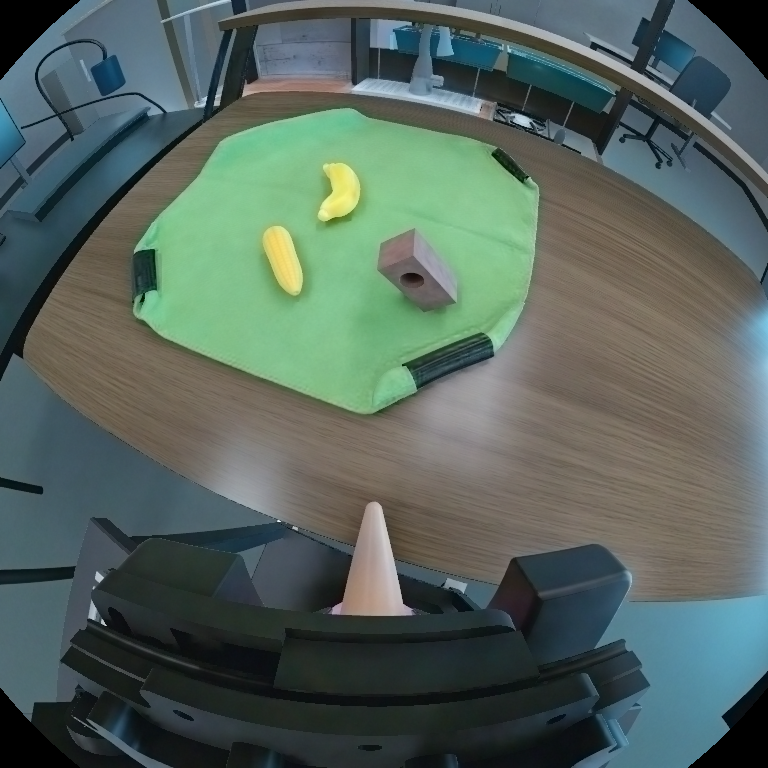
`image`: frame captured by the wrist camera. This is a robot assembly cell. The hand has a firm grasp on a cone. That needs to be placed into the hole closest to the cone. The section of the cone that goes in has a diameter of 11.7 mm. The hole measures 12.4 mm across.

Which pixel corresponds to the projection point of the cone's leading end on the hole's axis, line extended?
[394, 503]

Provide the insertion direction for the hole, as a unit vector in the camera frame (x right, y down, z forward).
[0.09, -0.93, 0.35]

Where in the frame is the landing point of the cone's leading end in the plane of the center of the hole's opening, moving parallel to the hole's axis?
[395, 278]

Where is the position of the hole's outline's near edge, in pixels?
[412, 272]

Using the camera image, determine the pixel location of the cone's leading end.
[373, 501]

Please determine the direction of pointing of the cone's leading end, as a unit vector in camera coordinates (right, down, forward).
[0.02, -1.00, 0.09]

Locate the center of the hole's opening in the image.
[411, 280]

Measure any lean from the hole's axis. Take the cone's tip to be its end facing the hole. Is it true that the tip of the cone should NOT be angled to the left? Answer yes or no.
yes

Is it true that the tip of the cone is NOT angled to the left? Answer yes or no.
no

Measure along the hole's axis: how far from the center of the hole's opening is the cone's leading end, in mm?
104.4 mm

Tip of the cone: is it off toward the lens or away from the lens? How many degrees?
Toward the lens, 16°
